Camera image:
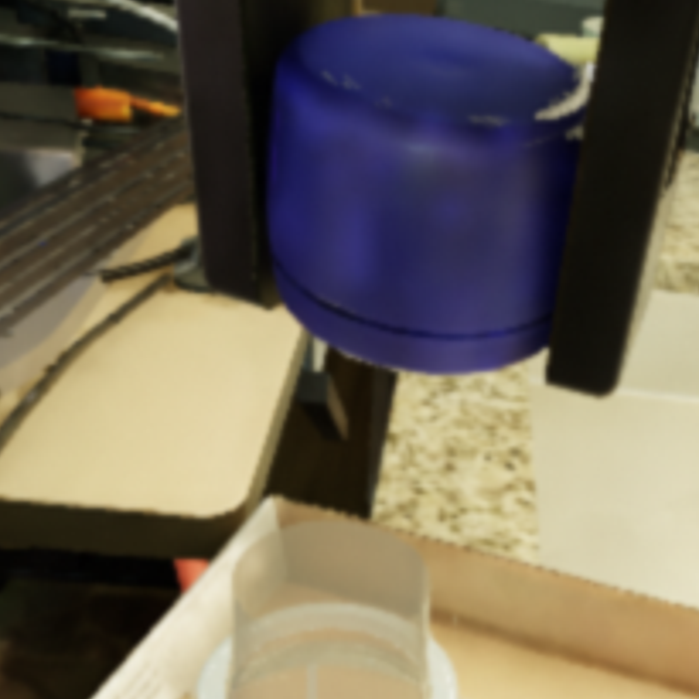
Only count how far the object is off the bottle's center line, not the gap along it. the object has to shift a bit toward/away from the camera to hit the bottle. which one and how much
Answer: toward, 4.2 mm

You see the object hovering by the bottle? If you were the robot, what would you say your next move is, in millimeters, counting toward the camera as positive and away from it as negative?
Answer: +4.2 mm

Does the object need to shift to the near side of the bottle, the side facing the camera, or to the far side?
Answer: near

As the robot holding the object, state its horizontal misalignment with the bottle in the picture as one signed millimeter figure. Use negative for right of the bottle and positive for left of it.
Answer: -8.3 mm

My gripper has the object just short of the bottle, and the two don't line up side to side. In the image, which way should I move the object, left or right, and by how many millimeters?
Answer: Left, 8.3 mm

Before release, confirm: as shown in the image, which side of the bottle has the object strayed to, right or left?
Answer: Right

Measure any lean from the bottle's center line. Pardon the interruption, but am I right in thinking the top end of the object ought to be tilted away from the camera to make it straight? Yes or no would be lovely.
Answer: Yes
